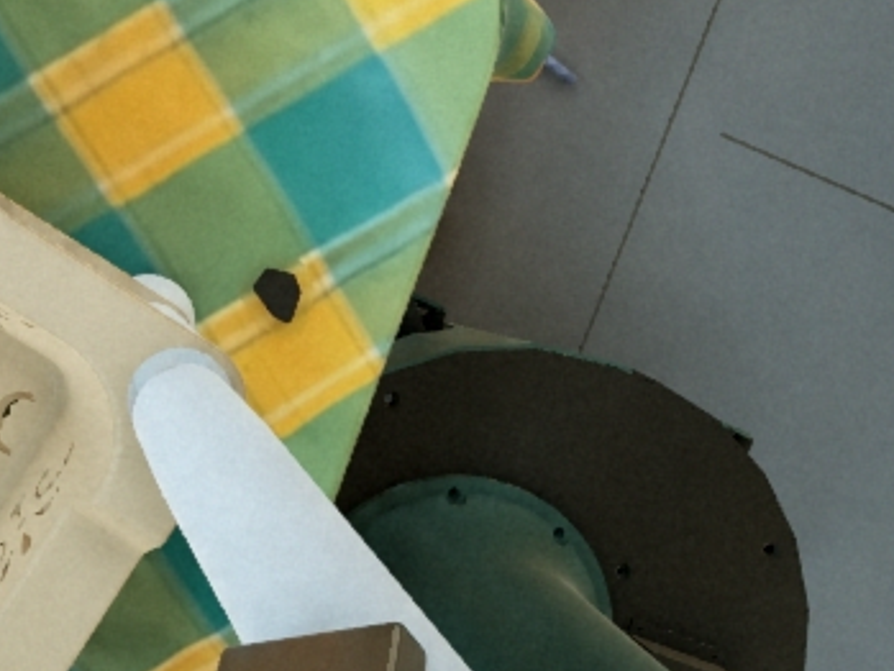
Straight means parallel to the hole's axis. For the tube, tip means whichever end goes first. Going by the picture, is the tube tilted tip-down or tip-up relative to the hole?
tip-up
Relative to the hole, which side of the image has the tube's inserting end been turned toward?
Left
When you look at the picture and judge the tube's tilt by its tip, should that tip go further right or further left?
The tip should go further right.
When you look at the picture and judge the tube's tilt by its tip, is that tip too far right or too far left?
The tip is too far left.
